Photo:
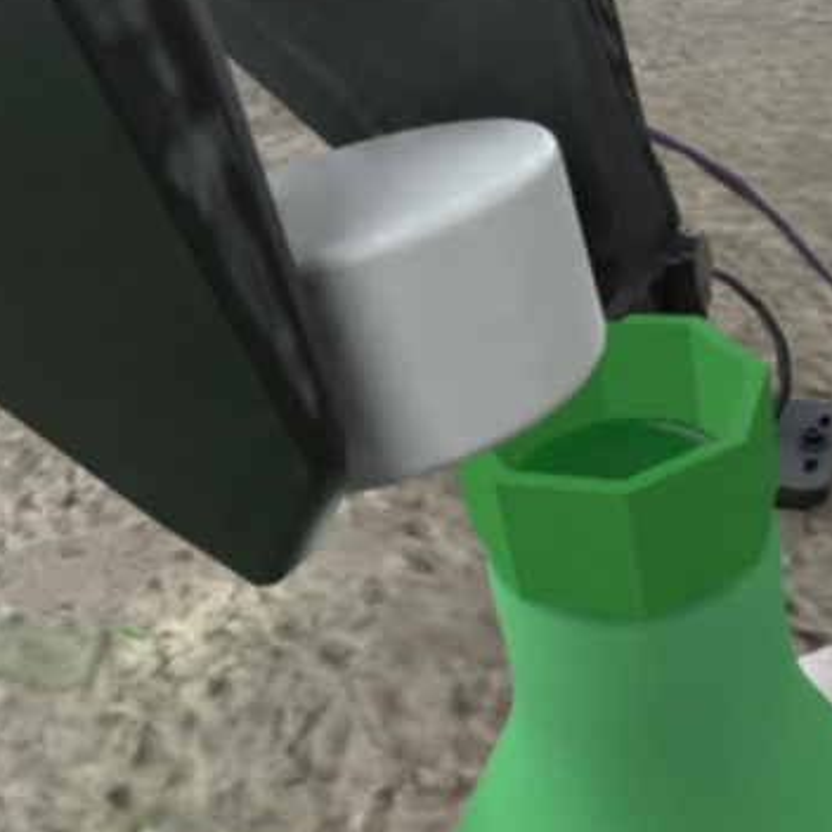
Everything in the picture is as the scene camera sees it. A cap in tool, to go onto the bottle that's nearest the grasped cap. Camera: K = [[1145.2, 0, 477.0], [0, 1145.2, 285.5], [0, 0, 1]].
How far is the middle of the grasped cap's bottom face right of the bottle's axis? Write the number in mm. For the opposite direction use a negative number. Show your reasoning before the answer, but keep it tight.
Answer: Bottom at (404, 384), bottle at (605, 392)
Gap along the axis ≈ 5.9 mm
Pushed straight on, it lands at (421, 450)
Its miss has a component of 192.2 px left
Scale that way ≈ 13.34 px/mm
Offset = 192.2 / 13.34 = 14.4 mm
Answer: -14.4
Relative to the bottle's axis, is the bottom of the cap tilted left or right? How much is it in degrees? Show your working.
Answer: Bottom at (404, 384)
10 mm back along its center line: (362, 257)
If it were straight, that would be at (371, 262)
The difference has a component of 10.5 px left
At about 14.64 px/mm, that's 10.5 / 14.64 = 0.7 mm
Its top leans asin(0.7 / 10) = 4° that way, so its bottom points right
Answer: 4 degrees right
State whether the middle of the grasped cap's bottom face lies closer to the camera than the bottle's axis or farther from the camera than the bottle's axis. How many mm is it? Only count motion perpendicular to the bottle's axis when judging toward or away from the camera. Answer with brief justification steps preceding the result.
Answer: Bottom at (404, 384), bottle at (605, 392)
Gap along the axis ≈ 5.9 mm
Pushed straight on, it lands at (421, 450)
Its miss has a component of 18.8 px closer to the camera
Scale that way ≈ 7.54 px/mm
Offset = 18.8 / 7.54 = 2.5 mm
Answer: 2.5 mm closer
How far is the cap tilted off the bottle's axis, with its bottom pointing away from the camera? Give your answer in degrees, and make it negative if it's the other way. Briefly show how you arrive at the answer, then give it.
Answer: Bottom at (404, 384)
10 mm back along its center line: (362, 257)
If it were straight, that would be at (371, 262)
The difference has a component of 8.2 px farther from the camera
At about 6.27 px/mm, that's 8.2 / 6.27 = 1.3 mm
Its top leans asin(1.3 / 10) = 7° that way, so its bottom points closer to the camera
Answer: -7
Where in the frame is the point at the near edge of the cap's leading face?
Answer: (402, 489)
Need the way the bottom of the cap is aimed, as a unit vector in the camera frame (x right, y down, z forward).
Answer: [0.27, 0.90, 0.33]
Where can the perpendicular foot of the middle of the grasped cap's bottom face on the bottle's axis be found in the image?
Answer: (594, 326)
